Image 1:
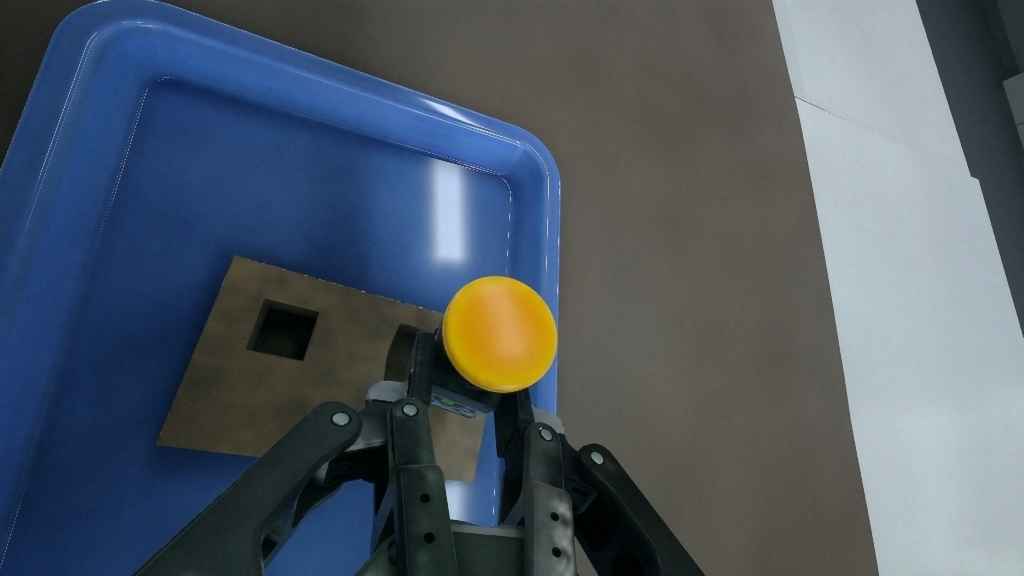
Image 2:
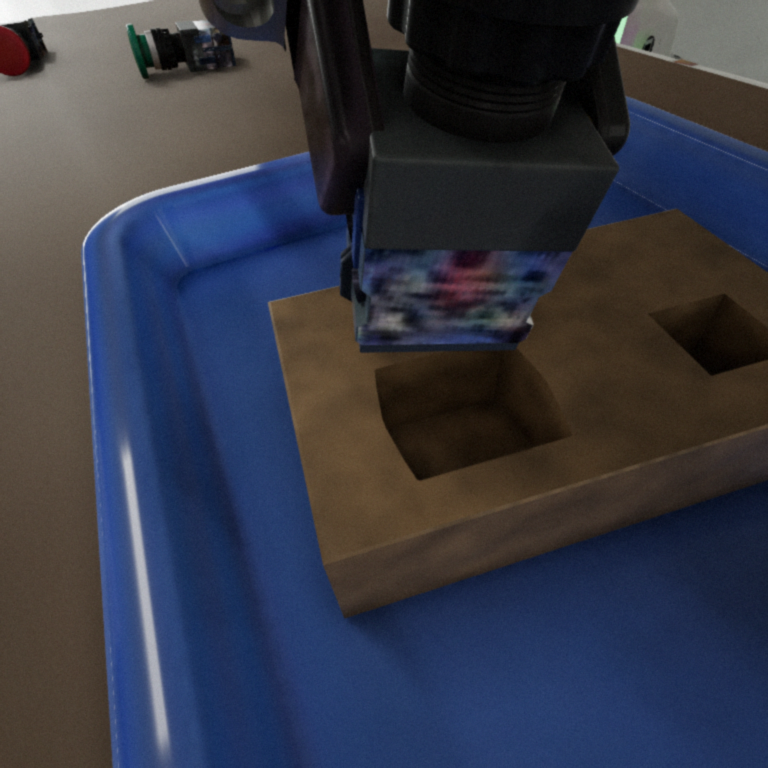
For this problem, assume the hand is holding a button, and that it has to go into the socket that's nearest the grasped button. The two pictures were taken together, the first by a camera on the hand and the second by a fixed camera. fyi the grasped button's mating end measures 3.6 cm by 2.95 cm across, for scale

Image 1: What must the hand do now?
Tilt the button's rear end 11.5° down in the image and 4.2° away from the camera, pivoting on its leading end. Turn it 10.1° counterclockwise, as seen from its rear end. Move the button 9 mm up in the image and 4 mm toward the camera. Then slide it straight in.

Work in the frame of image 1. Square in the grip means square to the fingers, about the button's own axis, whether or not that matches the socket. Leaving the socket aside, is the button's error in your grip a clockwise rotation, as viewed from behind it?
Yes

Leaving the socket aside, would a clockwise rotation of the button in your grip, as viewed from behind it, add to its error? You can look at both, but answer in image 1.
Yes
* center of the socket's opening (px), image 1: (425, 362)
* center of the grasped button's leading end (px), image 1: (450, 378)
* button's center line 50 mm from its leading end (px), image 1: (480, 351)
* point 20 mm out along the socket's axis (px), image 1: (436, 360)
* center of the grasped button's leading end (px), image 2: (428, 297)
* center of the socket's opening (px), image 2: (466, 400)
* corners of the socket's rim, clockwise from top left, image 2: (365, 371), (512, 334), (582, 433), (406, 484)
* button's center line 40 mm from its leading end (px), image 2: (480, 90)
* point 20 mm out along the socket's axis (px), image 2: (471, 337)
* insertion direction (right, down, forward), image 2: [0.07, 0.67, 0.74]
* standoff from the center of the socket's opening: 27 mm
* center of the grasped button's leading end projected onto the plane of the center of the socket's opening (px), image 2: (428, 385)
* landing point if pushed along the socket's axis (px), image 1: (434, 379)

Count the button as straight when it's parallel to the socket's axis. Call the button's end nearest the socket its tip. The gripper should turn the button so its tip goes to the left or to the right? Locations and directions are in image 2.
So the tip goes to the right.

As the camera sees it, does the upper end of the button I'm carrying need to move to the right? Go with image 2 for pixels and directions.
No

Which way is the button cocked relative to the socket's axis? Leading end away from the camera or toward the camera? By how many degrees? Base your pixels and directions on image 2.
away, 6.3°

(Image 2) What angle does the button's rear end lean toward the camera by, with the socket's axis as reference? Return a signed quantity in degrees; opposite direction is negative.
6.3
